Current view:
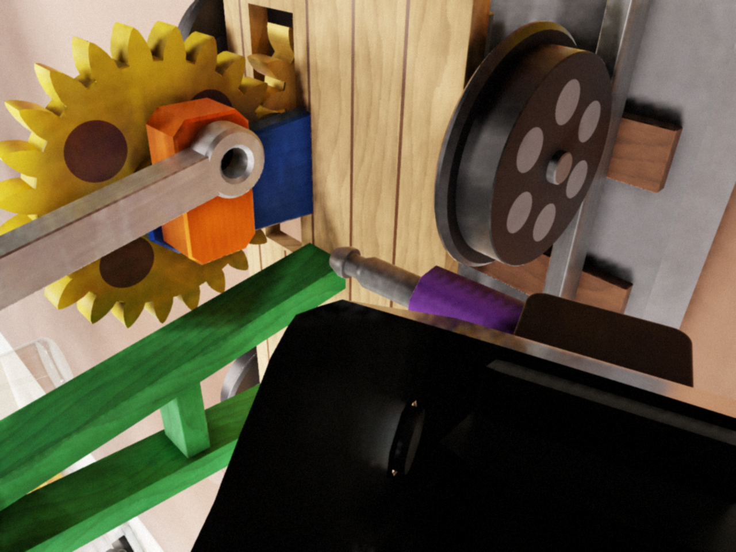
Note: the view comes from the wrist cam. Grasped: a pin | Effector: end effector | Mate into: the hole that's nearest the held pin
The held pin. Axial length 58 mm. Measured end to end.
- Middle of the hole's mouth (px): (236, 164)
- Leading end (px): (335, 257)
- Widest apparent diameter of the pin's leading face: 28 px
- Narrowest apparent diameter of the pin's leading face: 15 px
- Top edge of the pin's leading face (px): (341, 244)
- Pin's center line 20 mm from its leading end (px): (425, 297)
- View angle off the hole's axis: 39°
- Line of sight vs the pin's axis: 58°
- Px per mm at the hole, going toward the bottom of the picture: 4.9

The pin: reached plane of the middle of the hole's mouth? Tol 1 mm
No
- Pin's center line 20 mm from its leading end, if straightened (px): (417, 301)
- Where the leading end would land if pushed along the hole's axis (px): (245, 208)

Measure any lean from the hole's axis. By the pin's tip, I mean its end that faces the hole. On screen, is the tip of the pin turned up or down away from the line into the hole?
down

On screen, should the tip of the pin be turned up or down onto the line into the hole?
up

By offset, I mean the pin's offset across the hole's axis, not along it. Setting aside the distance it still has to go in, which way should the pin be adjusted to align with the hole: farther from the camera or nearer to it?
Nearer

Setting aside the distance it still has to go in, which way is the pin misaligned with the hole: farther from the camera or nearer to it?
Farther

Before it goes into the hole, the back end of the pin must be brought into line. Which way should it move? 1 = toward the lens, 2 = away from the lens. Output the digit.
1
